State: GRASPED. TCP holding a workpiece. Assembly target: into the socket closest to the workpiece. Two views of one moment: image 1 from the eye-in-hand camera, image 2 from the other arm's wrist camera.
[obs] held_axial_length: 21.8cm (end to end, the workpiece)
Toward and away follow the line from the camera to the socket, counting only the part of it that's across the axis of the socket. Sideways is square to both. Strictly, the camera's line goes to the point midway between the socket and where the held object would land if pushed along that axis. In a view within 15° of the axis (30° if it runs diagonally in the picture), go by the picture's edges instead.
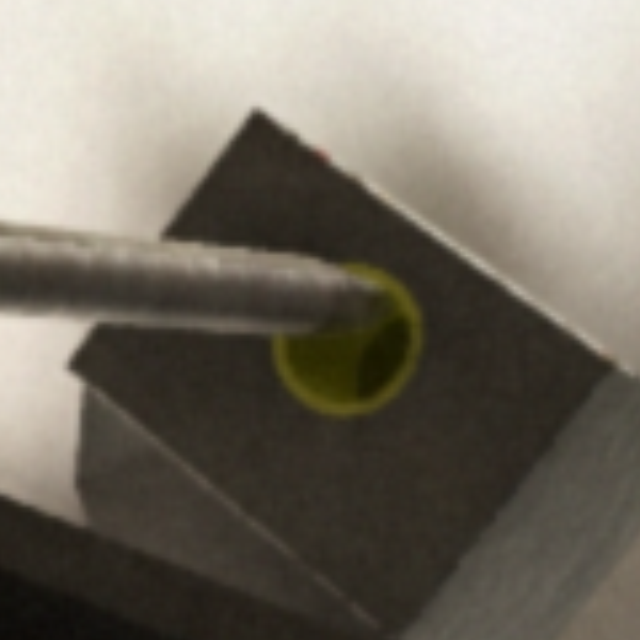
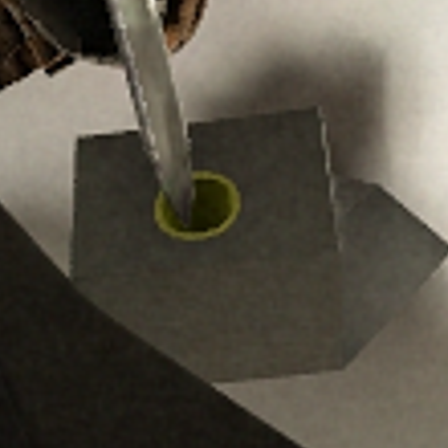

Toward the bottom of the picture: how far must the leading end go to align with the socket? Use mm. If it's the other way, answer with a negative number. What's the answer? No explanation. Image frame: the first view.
3.8
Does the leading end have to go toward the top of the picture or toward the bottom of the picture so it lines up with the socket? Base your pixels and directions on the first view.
Down
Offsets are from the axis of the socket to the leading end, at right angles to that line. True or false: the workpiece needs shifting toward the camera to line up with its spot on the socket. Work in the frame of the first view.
False
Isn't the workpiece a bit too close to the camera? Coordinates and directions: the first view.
Yes
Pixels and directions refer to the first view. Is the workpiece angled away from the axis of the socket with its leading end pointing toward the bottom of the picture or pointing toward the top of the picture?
Up
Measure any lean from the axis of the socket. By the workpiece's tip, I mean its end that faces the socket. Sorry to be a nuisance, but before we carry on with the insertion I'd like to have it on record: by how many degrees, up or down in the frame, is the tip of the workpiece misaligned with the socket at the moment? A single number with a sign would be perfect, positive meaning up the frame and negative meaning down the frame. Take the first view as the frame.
+9.9°
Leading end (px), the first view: [390, 305]
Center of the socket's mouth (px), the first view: [346, 339]
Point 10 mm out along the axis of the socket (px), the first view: [294, 311]
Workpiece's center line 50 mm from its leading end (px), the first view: [53, 273]
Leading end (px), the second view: [186, 226]
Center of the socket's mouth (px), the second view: [197, 205]
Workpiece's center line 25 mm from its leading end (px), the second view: [148, 70]
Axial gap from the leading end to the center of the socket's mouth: 0.7 mm
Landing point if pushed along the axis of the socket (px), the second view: [187, 229]
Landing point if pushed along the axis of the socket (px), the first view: [393, 307]
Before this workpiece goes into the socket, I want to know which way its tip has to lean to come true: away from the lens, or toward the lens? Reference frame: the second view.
Away from the lens
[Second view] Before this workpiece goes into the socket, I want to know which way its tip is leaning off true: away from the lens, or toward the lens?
Toward the lens
